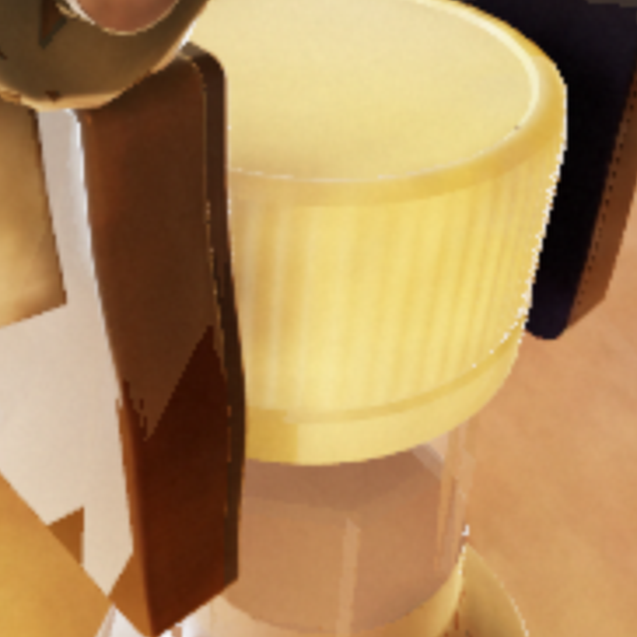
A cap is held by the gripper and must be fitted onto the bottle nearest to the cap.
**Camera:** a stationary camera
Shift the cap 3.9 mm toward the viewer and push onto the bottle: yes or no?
Yes. It's already straight, so go ahead.

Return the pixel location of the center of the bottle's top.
(311, 381)

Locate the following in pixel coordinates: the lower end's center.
(304, 302)

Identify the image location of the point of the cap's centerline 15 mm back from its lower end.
(309, 131)

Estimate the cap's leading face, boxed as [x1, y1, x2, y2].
[88, 186, 520, 465]

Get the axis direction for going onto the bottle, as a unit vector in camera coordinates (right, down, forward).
[-0.02, 0.76, 0.65]

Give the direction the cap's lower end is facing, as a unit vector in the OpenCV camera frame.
[-0.02, 0.77, 0.63]

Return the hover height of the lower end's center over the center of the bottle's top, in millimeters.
4.8

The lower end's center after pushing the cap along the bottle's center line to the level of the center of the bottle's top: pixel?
(303, 347)

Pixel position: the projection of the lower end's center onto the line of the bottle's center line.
(312, 336)
